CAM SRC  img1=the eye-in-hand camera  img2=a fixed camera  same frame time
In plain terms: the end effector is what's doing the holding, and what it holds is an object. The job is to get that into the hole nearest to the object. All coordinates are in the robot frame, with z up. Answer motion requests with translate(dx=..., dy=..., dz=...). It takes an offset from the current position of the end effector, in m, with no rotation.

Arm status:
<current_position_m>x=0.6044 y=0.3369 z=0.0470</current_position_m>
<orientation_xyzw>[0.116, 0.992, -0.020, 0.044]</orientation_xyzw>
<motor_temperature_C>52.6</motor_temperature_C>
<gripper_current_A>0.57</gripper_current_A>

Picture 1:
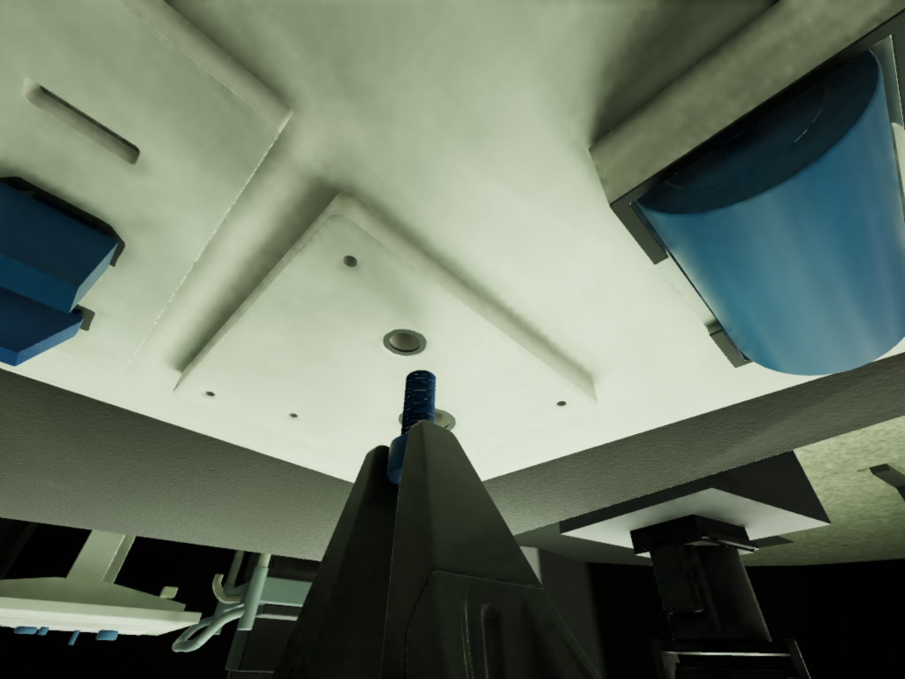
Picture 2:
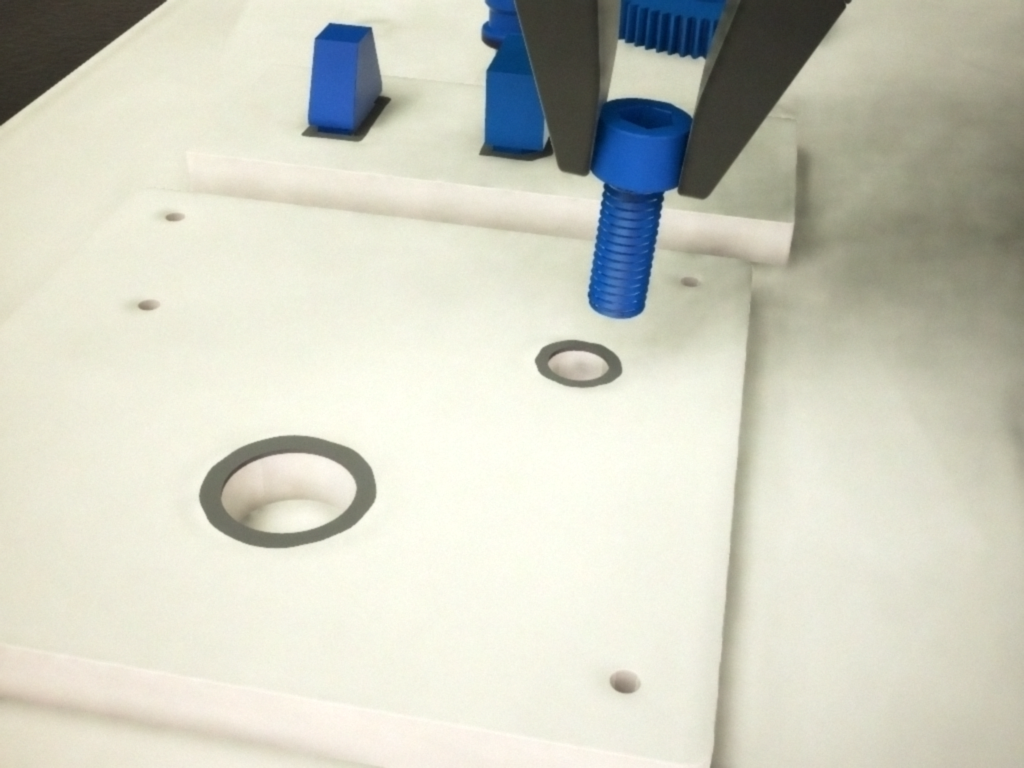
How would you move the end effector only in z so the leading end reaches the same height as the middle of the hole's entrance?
translate(dx=0.0000, dy=0.0000, dz=-0.0130)

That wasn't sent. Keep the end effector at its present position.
translate(dx=0.0000, dy=0.0000, dz=0.0000)
